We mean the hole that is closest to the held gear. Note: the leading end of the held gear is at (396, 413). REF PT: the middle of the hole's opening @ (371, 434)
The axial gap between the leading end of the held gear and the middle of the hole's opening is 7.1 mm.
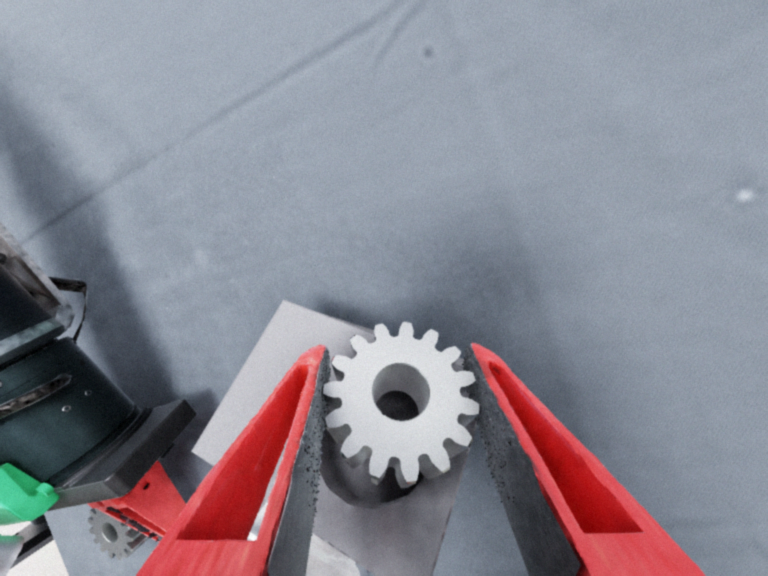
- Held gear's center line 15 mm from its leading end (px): (398, 401)
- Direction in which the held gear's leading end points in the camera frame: [-0.02, 0.57, 0.82]
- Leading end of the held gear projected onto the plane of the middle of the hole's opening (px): (399, 415)
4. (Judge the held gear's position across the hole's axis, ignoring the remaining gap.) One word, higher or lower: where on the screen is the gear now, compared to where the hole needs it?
higher
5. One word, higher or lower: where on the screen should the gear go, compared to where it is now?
lower
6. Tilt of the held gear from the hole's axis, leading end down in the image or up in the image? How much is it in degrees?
7° down
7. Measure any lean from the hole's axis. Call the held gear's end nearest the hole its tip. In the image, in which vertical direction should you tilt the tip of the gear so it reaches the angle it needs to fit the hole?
Up
